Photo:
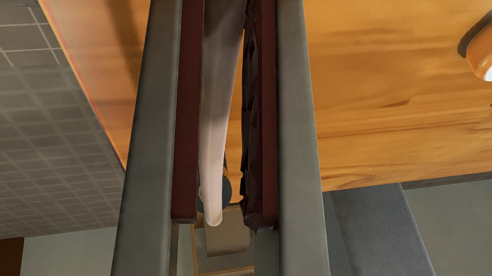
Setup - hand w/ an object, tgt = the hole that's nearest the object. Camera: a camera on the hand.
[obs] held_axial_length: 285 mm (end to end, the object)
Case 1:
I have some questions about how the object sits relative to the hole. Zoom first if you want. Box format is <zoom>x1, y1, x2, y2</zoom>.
<zoom>130, 146, 260, 276</zoom>
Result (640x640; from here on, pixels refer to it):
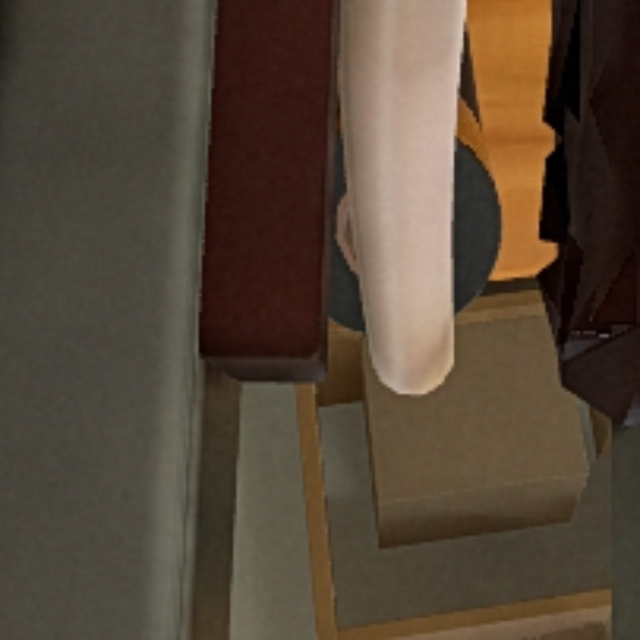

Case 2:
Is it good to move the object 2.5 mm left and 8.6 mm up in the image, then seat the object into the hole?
Not yet. Swing the object's rear end 29° down in the image, pivoting on its leading end. Then make that move, and push it straight in.

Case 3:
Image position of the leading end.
(412, 353)

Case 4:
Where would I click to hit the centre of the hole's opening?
(391, 228)

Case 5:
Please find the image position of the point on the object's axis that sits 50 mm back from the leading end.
(402, 193)

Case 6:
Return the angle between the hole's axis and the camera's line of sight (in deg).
11°

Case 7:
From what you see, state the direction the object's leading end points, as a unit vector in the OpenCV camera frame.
[-0.06, 0.45, 0.89]

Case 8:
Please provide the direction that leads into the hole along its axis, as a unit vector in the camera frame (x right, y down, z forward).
[-0.08, -0.04, 1.00]

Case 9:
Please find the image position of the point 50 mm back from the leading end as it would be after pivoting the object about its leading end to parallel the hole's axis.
(411, 516)

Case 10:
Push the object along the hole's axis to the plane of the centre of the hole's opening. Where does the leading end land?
(413, 300)
